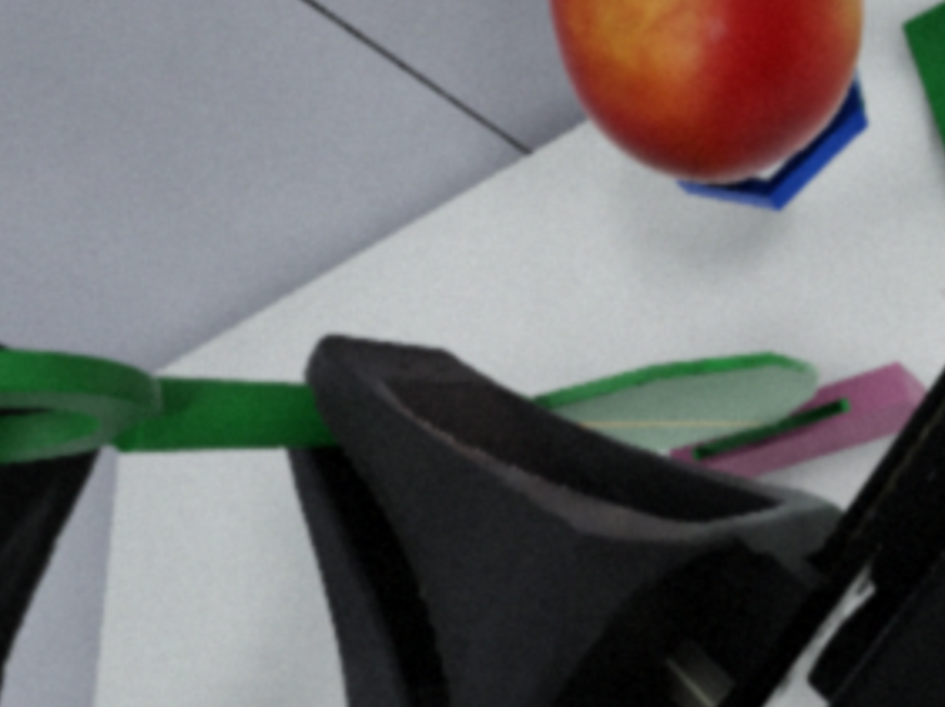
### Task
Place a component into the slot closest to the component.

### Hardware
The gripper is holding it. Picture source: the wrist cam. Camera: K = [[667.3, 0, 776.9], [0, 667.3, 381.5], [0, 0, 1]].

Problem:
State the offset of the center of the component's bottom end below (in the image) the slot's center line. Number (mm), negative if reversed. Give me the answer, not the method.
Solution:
-4.6
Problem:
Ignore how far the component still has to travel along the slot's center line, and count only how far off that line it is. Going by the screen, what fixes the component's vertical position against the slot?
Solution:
Bring it lower
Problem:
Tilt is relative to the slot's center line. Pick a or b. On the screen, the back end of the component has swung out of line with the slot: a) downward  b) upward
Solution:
a
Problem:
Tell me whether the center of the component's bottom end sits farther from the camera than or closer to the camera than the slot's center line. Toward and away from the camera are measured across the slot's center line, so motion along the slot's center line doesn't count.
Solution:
closer
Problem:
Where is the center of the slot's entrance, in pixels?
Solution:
(767, 430)
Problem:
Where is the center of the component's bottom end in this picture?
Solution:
(775, 419)
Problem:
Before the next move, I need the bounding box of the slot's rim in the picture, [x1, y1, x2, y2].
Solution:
[696, 399, 843, 459]
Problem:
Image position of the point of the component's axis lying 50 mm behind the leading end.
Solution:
(695, 418)
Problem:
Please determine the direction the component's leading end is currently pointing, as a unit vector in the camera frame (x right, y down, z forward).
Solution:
[0.43, 0.05, 0.90]
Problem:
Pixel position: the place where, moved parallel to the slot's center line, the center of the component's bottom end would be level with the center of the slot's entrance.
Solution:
(781, 421)
